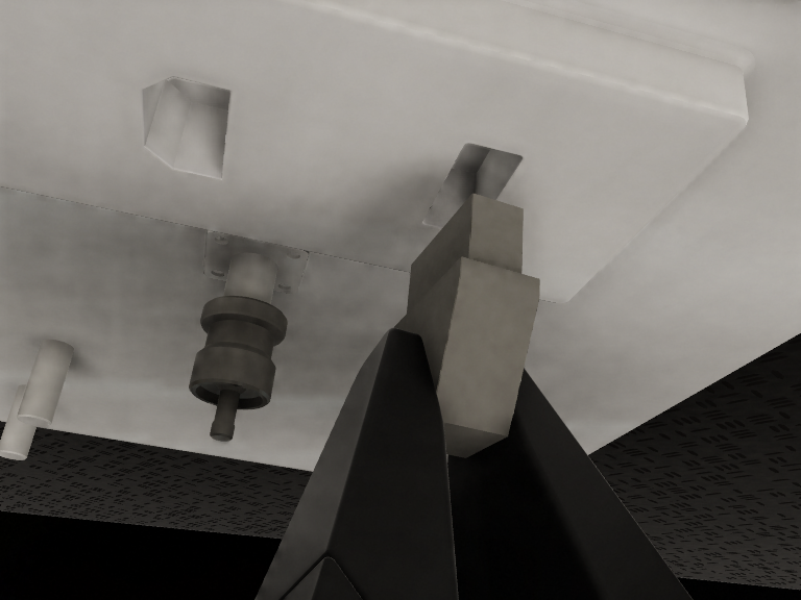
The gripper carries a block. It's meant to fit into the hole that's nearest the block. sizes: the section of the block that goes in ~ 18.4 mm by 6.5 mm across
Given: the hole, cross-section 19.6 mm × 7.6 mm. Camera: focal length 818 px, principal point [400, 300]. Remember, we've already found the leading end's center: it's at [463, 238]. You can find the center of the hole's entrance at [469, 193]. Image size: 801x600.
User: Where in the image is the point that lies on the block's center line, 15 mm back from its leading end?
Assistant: [456, 349]
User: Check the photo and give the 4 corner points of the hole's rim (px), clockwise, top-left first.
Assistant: [465, 143], [524, 157], [472, 235], [421, 224]
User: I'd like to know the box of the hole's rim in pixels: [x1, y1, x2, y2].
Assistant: [421, 143, 524, 235]
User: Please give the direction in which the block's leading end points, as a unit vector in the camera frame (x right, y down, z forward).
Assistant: [0.09, -0.88, 0.46]
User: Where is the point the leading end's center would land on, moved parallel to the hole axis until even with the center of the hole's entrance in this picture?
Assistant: [467, 177]
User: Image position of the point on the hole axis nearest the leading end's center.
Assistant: [465, 253]
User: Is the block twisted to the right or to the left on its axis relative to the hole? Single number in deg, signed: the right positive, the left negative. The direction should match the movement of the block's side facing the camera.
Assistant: 7
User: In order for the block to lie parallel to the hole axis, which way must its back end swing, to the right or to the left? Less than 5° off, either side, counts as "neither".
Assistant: neither
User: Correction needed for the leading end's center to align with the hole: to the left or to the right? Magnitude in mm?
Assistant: 0.3 mm right
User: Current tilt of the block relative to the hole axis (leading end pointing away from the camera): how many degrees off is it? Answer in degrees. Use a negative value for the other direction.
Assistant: 1
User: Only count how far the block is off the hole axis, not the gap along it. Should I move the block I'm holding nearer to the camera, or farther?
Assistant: I should move it farther.
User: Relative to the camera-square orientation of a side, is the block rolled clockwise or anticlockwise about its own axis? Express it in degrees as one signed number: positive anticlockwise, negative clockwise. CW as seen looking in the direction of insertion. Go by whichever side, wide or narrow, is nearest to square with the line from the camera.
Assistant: -24
